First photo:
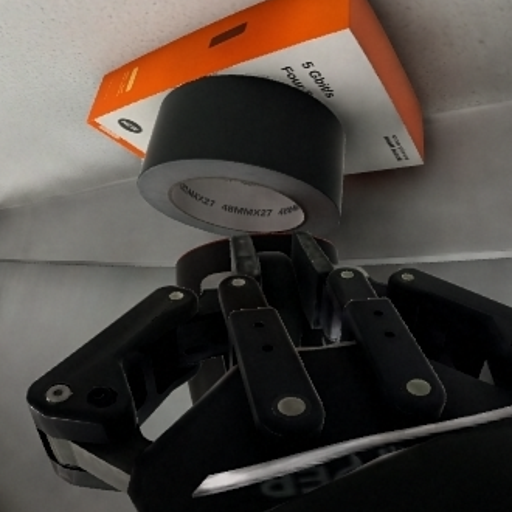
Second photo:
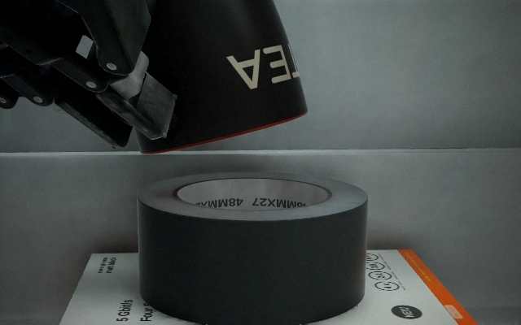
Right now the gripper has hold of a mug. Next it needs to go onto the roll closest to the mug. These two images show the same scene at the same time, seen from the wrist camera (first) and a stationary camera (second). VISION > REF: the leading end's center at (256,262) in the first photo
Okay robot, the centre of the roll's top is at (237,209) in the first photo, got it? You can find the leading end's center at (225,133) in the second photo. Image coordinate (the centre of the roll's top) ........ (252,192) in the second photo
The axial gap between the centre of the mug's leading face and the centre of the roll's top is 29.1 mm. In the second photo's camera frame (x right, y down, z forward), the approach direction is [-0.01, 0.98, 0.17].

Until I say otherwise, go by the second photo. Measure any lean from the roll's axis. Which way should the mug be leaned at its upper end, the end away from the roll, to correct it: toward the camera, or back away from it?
Toward the camera
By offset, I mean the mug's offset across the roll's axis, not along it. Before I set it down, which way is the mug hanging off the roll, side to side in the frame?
Left
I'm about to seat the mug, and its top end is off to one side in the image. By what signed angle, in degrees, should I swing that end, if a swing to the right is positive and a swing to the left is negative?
14.1°
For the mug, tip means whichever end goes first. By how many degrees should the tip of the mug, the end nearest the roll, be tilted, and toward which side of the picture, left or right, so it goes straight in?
14.1° to the left
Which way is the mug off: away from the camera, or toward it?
away
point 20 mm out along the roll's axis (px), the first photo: (230,242)
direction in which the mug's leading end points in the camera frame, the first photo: [-0.04, -0.90, 0.44]
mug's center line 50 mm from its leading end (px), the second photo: (201,38)
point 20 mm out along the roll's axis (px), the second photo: (252,153)
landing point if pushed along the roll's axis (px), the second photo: (225,189)
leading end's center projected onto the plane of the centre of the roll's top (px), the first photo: (265,213)
